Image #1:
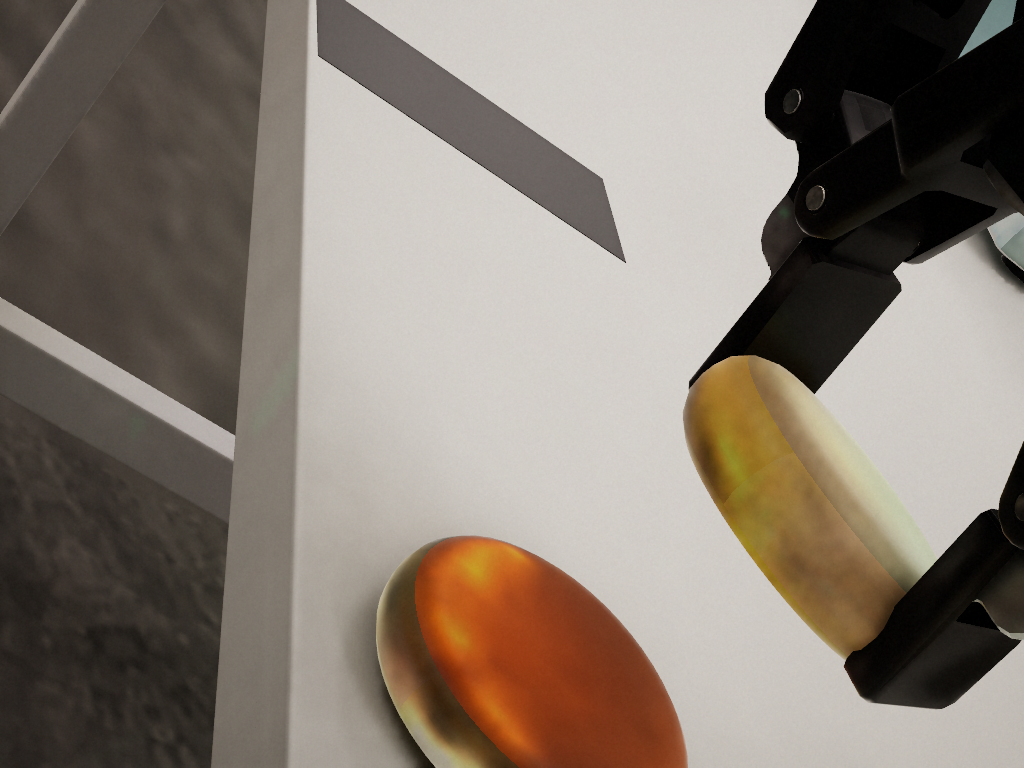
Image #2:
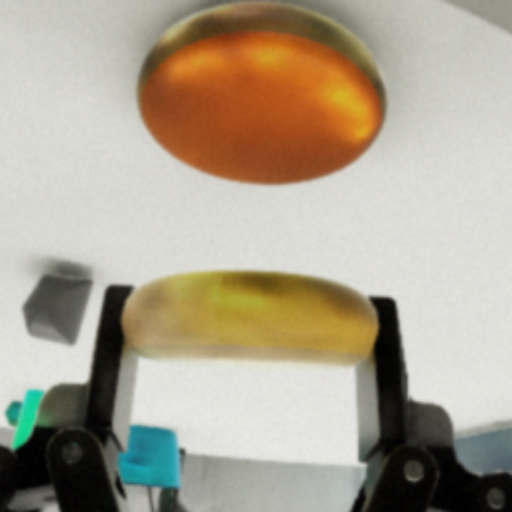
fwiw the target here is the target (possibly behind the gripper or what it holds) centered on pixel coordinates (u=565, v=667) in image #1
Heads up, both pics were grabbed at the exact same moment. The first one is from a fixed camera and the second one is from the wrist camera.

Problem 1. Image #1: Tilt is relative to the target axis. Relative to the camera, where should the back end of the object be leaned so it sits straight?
Toward the camera
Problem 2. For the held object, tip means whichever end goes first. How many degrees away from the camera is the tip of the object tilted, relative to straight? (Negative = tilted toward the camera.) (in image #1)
-10°
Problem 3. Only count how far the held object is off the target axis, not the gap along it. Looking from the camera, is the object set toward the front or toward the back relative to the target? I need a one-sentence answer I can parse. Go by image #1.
It is set toward the back.
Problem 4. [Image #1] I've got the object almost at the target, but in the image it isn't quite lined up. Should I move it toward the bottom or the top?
top
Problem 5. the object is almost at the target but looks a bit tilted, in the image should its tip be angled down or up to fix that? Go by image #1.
its tip should be angled down.
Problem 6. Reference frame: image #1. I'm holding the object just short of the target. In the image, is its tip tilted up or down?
Up
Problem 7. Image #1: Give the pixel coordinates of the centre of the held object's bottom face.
[775, 545]
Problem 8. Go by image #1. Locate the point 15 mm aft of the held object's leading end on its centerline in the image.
[845, 493]
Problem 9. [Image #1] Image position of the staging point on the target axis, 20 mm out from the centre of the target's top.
[641, 594]
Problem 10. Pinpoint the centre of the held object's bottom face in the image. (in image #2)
[254, 289]
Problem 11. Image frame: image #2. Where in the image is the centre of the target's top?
[258, 127]
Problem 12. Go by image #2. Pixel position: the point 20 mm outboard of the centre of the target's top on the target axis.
[257, 191]
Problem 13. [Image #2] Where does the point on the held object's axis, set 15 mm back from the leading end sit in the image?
[251, 349]
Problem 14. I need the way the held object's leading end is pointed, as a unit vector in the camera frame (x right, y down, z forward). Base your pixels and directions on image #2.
[0.06, -0.98, 0.21]
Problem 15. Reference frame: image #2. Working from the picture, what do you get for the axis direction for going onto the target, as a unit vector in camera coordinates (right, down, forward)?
[0.07, -0.91, 0.41]
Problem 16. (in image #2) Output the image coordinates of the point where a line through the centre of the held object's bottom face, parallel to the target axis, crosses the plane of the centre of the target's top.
[258, 165]
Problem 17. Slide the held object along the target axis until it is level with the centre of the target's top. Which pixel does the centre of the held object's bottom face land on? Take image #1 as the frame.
[630, 681]
